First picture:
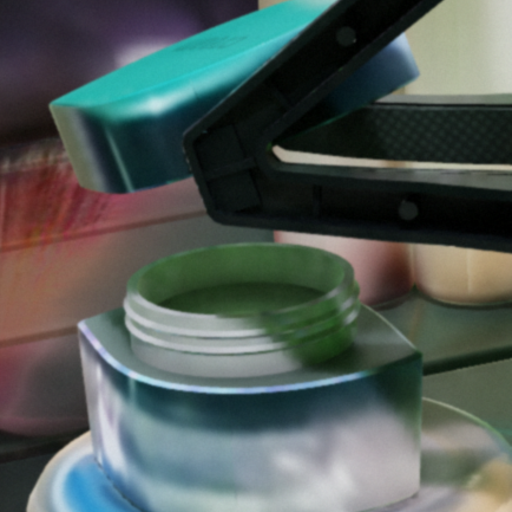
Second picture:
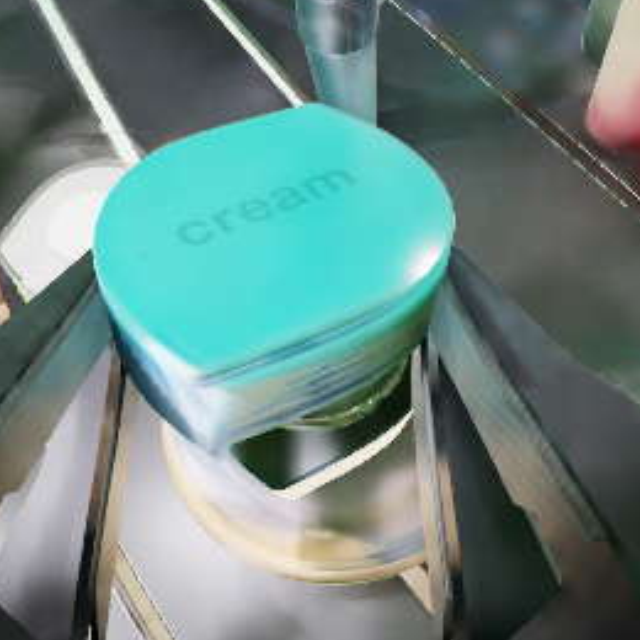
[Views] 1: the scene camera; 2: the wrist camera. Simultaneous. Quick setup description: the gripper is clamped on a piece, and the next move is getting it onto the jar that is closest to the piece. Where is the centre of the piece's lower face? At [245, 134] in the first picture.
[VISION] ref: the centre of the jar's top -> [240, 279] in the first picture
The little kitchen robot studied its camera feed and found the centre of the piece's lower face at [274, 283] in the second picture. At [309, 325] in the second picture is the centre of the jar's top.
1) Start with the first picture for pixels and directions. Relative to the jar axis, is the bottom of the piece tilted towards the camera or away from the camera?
towards
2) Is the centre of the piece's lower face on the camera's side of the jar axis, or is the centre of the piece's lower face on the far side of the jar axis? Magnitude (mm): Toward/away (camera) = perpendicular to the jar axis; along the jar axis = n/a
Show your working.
The first picture: bottom at [245, 134], jar at [240, 279]
The second picture: bottom at [274, 283], jar at [309, 325]
Let g be the gap along the axis, d the offset away from the first picture's camera, and s the offset to the right in the first picture
s ≈ 2.3 mm
In the first picture it looks 21.8 mm out along the axis: 0.94 g + 0.33 d = 21.8
In the second picture it looks -4.1 mm across the axis (right is positive): 1.0 d + 0.08 s = -4.1
Solving: g = 24.7 mm, d = -4.3 mm
Answer: camera's side, 4.3 mm
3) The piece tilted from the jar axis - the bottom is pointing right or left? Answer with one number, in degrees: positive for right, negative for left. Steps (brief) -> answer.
Bottom at [245, 134]
10 mm back along its center line: [221, 73]
If it were straight, that would be at [241, 71]
The difference has a component of 20.3 px left
At about 6.63 px/mm, that's 20.3 / 6.63 = 3.1 mm
Its top leans asin(3.1 / 10) = 18° that way, so its bottom points right
Answer: 18
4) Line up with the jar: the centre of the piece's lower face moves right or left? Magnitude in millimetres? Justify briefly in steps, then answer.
Bottom at [245, 134], jar at [240, 279]
Gap along the axis ≈ 24.6 mm
Pushed straight on, it lands at [255, 287]
Its miss has a component of 15.0 px right
Scale that way ≈ 6.45 px/mm
Offset = 15.0 / 6.45 = 2.3 mm
Answer: left, 2.3 mm
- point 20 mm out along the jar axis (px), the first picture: [231, 156]
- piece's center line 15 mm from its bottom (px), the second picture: [273, 204]
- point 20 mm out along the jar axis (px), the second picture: [302, 276]
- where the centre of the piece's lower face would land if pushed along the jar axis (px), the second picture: [288, 342]
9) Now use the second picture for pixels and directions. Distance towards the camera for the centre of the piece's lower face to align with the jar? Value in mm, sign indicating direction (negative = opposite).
-2.5
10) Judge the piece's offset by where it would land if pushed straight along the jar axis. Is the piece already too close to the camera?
Yes
